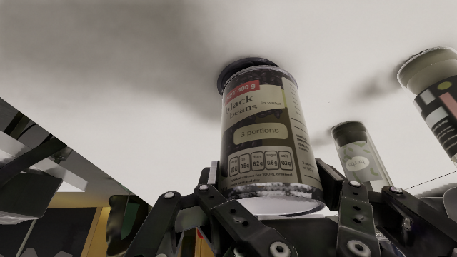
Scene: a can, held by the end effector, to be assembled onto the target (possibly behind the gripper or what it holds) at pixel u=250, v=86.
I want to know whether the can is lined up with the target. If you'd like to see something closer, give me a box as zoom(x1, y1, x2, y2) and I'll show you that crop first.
zoom(90, 0, 340, 250)
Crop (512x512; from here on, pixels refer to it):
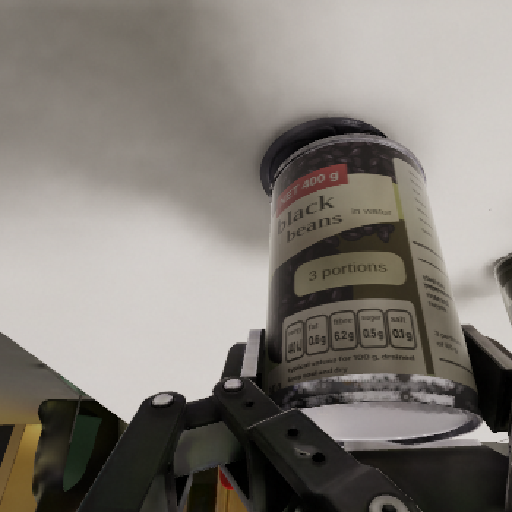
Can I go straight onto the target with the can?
No. Move the can 7.6 mm left and 5.2 mm to the near side. Then slide it straight on.
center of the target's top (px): [328, 176]
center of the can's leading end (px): [345, 195]
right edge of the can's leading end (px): [425, 186]
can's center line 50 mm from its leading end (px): [354, 283]
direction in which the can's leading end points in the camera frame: [0.01, -0.83, 0.55]
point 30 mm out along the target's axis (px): [332, 224]
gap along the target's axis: 9.3 mm
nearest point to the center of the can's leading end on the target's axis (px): [329, 190]
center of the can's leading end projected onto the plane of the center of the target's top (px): [344, 181]
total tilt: 1.3°
